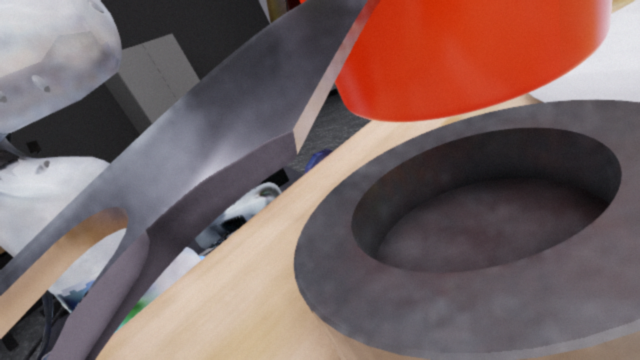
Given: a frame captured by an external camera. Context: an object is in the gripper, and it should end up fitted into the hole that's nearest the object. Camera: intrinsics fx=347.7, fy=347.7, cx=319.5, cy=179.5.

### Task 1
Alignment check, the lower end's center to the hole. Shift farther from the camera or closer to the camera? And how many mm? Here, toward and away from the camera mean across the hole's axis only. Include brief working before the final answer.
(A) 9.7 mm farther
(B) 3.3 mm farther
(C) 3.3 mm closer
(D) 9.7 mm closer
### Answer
Lower end at (456, 63), hole at (462, 186)
Gap along the axis ≈ 29.1 mm
Pushed straight in, it lands at (486, 161)
Its miss has a component of 16.9 px farther from the camera
Scale that way ≈ 1.74 px/mm
Offset = 16.9 / 1.74 = 9.7 mm
Final answer: D

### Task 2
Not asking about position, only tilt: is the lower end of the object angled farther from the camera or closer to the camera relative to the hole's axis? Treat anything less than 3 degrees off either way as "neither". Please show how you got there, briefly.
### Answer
If it were straight, the object would be seen about 78° from end-on
It's seen about 70° from end-on
Its top leans 78 - 70 = 8° closer to the camera, so its lower end points farther from the camera
Final answer: farther

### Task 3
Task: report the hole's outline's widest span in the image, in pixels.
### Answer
276

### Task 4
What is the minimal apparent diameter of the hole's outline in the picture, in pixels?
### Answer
132

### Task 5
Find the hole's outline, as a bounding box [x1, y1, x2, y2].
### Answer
[351, 127, 620, 272]

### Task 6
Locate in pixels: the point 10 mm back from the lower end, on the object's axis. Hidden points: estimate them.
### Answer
(448, 23)

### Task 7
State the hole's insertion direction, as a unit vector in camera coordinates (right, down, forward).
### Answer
[0.43, 0.84, 0.34]

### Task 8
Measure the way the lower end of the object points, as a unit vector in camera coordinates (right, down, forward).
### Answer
[0.38, 0.78, 0.49]

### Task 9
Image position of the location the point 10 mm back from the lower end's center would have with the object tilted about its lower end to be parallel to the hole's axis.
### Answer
(444, 24)

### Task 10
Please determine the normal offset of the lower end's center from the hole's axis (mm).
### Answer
12.4

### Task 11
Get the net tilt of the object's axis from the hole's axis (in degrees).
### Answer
9
